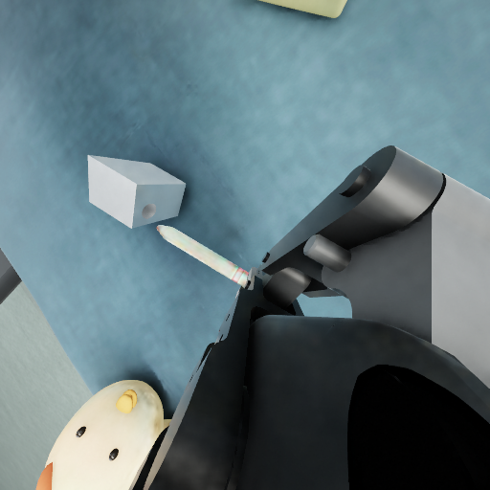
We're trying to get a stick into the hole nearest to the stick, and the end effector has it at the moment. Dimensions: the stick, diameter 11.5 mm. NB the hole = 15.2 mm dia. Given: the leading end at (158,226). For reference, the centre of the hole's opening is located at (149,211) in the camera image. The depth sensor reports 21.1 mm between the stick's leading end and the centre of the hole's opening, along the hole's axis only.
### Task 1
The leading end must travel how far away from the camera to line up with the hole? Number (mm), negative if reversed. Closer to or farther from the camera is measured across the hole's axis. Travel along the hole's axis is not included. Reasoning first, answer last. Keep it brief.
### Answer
Leading end at (158,226), hole at (149,211)
Gap along the axis ≈ 21.1 mm
Pushed straight in, it lands at (138,214)
Its miss has a component of 7.2 px towards the camera
Scale that way ≈ 0.86 px/mm
Offset = 7.2 / 0.86 = 8.4 mm
So: +8.4
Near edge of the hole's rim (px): (144,207)
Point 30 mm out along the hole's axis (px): (176,227)
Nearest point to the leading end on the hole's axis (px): (168,222)
